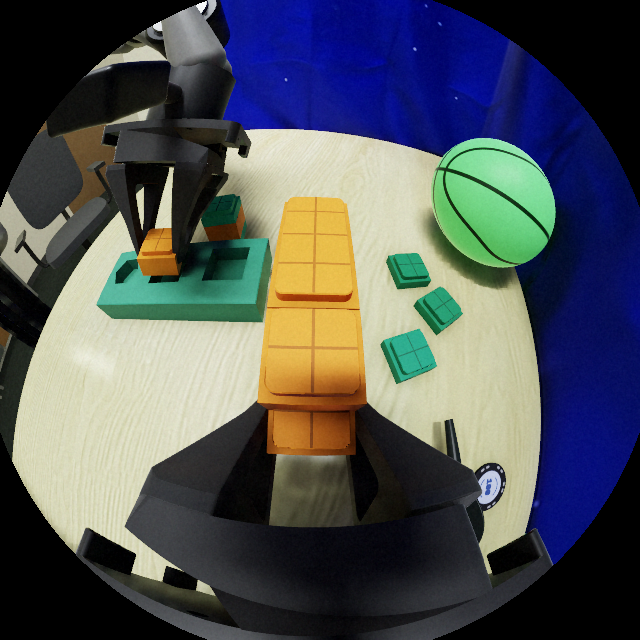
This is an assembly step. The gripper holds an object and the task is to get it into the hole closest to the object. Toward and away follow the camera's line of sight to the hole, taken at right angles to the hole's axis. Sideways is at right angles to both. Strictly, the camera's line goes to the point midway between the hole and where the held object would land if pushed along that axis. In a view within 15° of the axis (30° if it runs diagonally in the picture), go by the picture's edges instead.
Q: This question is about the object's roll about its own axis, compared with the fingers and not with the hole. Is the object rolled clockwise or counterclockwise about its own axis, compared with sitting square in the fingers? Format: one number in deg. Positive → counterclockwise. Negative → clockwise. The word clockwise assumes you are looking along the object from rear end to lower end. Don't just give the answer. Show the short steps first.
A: Across its lower end, its midline runs from (148, 261) to (182, 260)
Square in the fingers, that would run from (149, 258) to (181, 262)
So it's rolled about 10° counterclockwise
=> 10
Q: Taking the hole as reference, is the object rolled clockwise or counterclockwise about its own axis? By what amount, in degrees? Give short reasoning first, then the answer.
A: Across its lower end, its midline runs from (148, 261) to (182, 260)
Matched to the hole, that would run from (149, 258) to (181, 262)
So it's rolled about 10° counterclockwise
=> 10° counterclockwise
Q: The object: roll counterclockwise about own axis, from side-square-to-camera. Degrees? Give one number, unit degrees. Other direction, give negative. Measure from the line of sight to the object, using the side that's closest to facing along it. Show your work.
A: Across its lower end, its midline runs from (148, 261) to (182, 260)
Square to the camera, that would run from (147, 267) to (182, 254)
So it's rolled about 25° clockwise
=> -25
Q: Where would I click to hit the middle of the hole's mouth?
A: (169, 266)
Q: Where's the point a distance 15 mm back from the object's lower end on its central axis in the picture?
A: (161, 247)
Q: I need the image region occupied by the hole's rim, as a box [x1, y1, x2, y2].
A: [147, 250, 191, 283]
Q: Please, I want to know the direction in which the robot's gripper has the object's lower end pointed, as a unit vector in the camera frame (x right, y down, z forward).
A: [-0.30, 0.50, 0.81]
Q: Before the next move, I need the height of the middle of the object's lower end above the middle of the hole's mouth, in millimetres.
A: 7.5
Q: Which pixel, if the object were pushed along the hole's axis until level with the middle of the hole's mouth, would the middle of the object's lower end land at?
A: (168, 266)
